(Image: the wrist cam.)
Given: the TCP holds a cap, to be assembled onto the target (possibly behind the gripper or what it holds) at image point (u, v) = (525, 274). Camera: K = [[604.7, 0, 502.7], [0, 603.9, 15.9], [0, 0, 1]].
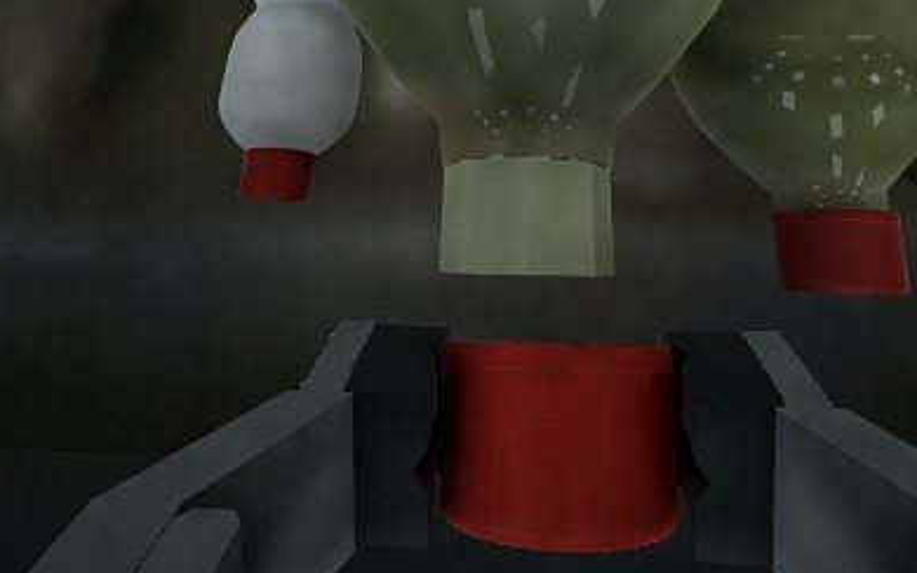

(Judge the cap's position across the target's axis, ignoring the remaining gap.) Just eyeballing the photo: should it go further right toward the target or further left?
It should go further left.

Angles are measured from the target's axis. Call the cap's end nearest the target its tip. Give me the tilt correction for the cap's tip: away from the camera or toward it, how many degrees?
Toward the camera, 6°

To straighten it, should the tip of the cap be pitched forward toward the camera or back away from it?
The tip should be pitched forward toward the camera.

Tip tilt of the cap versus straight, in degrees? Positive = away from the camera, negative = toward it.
+6°
